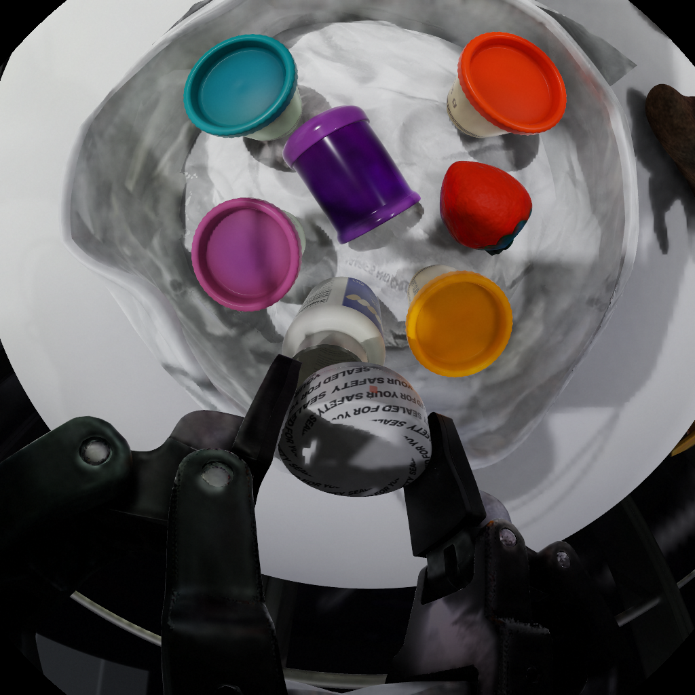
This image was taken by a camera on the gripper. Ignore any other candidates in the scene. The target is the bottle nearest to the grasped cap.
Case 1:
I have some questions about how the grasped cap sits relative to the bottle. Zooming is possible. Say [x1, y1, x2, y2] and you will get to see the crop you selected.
[250, 230, 530, 510]
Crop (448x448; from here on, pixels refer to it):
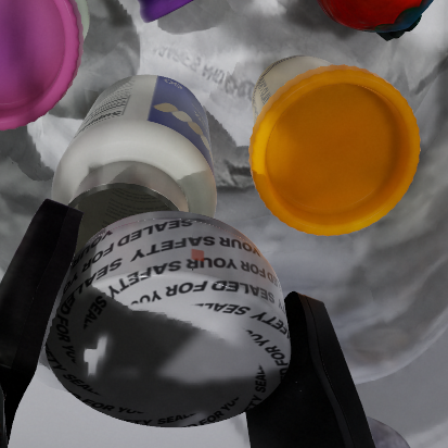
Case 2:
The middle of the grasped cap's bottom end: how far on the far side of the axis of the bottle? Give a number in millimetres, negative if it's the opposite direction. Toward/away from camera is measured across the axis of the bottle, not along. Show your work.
Leading end at [171, 292], bottle at [123, 245]
Gap along the axis ≈ 26.4 mm
Pushed straight on, it lands at [174, 220]
Its miss has a component of 31.3 px toward the camera
Scale that way ≈ 3.63 px/mm
Offset = 31.3 / 3.63 = 8.6 mm
Answer: -8.6
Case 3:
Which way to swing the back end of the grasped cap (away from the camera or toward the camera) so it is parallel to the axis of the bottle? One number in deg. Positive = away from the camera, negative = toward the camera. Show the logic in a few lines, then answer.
If it were straight, the grasped cap would be seen about 39° from end-on
It's seen about 44° from end-on
Its back end leans 44 - 39 = 5° away from the camera, so its leading end points toward the camera
Answer: -5
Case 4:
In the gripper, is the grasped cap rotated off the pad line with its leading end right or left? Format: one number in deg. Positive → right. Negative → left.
0
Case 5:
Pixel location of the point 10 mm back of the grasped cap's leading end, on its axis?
[168, 332]
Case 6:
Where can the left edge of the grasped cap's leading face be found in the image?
[71, 279]
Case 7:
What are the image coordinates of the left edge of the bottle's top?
[55, 236]
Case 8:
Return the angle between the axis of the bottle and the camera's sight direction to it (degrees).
34
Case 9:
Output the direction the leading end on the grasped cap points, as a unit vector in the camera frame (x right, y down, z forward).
[0.06, -0.52, 0.85]
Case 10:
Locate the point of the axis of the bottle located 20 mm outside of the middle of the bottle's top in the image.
[113, 298]
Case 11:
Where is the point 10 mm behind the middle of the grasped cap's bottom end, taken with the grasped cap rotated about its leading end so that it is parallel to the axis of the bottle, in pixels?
[169, 329]
